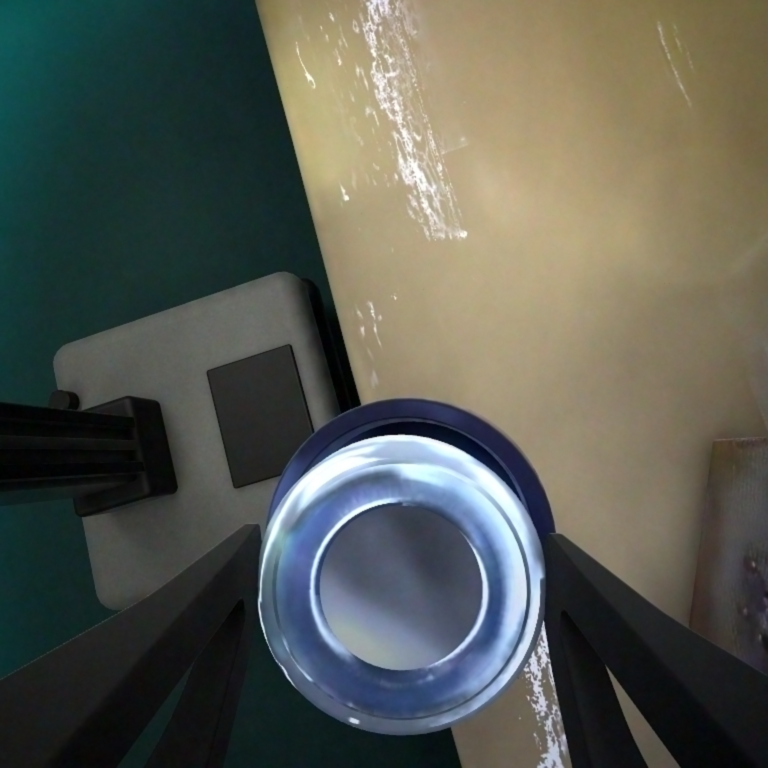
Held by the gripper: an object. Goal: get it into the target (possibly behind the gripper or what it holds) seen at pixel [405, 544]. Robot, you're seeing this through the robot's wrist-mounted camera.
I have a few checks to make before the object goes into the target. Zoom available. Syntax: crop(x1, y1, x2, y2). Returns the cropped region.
crop(250, 298, 720, 768)
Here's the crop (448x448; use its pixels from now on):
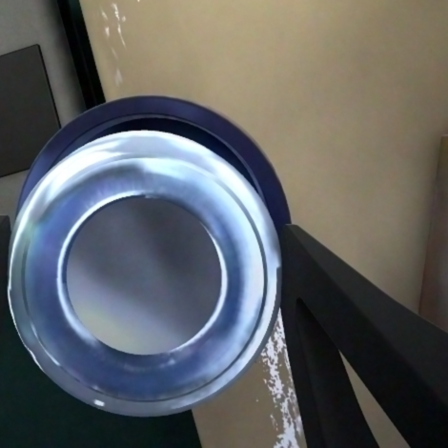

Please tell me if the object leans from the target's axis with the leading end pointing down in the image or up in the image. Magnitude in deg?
up, 5 degrees

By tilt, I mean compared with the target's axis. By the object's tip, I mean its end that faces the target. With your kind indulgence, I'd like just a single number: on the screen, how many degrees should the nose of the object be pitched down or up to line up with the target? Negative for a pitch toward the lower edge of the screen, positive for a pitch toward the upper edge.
-5°

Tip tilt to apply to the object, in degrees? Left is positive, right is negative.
-7°

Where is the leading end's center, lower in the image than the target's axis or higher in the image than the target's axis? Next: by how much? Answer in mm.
lower, 4 mm

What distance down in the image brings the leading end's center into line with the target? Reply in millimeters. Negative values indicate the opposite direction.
-4

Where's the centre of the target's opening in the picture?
(147, 235)

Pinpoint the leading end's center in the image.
(143, 256)

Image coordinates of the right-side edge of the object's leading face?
(269, 255)

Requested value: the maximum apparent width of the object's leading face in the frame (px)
254 px

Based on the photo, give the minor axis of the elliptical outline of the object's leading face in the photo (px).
249 px

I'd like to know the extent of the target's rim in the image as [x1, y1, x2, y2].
[30, 113, 271, 362]

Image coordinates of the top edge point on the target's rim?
(147, 113)

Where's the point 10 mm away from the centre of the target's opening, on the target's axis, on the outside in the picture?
(142, 242)

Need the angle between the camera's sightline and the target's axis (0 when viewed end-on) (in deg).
11 degrees

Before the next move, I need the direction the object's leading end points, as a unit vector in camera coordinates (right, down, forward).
[0.02, 0.04, 1.00]

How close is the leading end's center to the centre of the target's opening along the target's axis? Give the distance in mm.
Can't tell exactly when looking along the axis: about 4 to 19 mm. A look from the side would settle it.

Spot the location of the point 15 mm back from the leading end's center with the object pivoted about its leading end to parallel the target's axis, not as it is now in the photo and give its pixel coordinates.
(134, 270)

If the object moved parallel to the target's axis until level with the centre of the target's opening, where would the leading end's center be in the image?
(147, 249)
